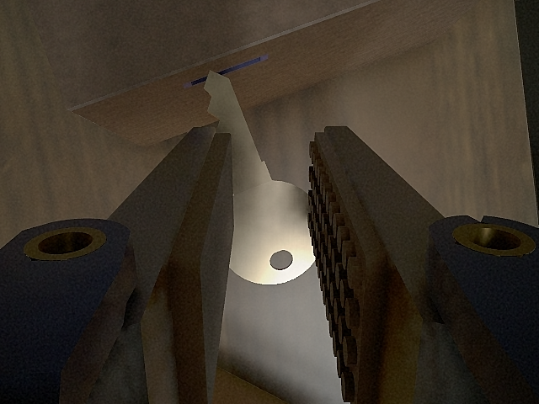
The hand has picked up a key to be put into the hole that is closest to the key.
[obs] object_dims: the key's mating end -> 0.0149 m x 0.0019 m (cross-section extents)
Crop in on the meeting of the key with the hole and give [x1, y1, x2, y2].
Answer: [40, 0, 370, 330]
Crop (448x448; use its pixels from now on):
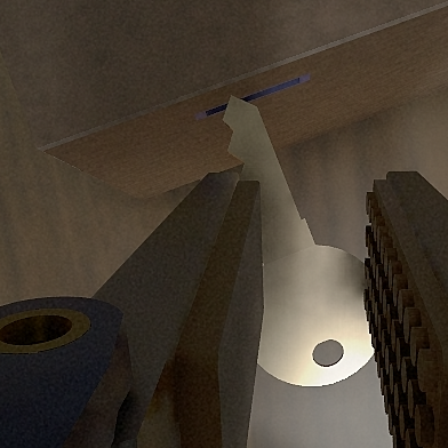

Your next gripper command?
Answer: Shift the key 2.9 mm right and 9.7 mm away from the camera. Then push it straight in.
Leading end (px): x=232, y=96
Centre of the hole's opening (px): x=252, y=97
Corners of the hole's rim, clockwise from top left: x=204, y=111, x=299, y=77, x=299, y=82, x=207, y=116
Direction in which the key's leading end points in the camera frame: [-0.34, -0.94, -0.02]
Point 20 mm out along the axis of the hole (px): x=295, y=212
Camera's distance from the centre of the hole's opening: 12.0 cm
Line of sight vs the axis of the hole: 76°
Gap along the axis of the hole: 1.3 mm
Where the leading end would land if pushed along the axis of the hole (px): x=229, y=88
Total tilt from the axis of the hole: 0°
